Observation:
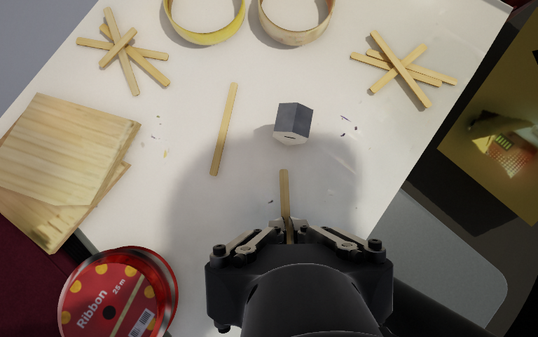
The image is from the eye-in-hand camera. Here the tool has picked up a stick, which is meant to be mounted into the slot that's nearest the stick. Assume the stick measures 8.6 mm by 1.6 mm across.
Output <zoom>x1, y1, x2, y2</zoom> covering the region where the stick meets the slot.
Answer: <zoom>230, 110, 330, 210</zoom>
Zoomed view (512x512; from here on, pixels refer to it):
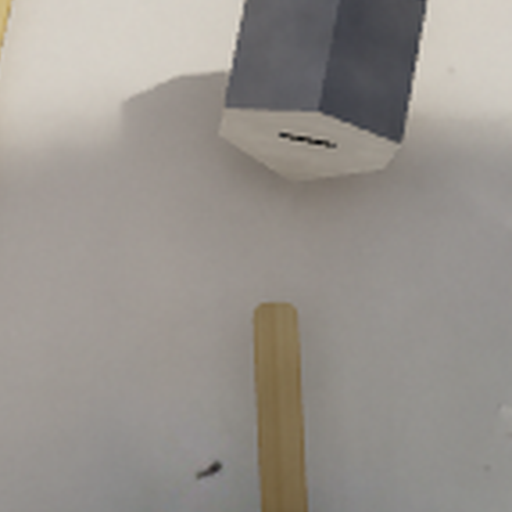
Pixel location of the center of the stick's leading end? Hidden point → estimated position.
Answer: [274, 302]
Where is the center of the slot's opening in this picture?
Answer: [307, 140]
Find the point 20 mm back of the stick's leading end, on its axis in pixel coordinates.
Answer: [279, 407]
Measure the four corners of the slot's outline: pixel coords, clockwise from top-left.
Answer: [284, 133], [330, 143], [329, 146], [283, 137]
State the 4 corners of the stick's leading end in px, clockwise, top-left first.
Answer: [253, 303], [295, 300], [295, 302], [254, 304]
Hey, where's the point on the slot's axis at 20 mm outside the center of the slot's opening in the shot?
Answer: [288, 238]
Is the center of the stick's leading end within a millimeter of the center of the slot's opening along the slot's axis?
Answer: No
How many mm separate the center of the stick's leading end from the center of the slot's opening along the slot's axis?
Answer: 33.2 mm
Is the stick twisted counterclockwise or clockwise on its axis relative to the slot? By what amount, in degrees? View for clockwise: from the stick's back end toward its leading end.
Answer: Can't tell exactly from this view: somewhere between 15° clockwise and 22° counterclockwise. A closer look or another angle would help.
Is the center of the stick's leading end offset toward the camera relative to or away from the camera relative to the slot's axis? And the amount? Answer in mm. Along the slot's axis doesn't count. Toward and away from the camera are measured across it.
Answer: Hard to tell from this view: probably between 5.0 mm toward and 6.0 mm away. A closer look or another angle would help.
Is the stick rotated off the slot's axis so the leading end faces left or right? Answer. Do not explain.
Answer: Left
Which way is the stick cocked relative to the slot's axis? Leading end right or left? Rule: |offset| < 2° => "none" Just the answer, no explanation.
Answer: Left
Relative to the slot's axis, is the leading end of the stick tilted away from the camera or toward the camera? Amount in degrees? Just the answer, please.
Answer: 1° away
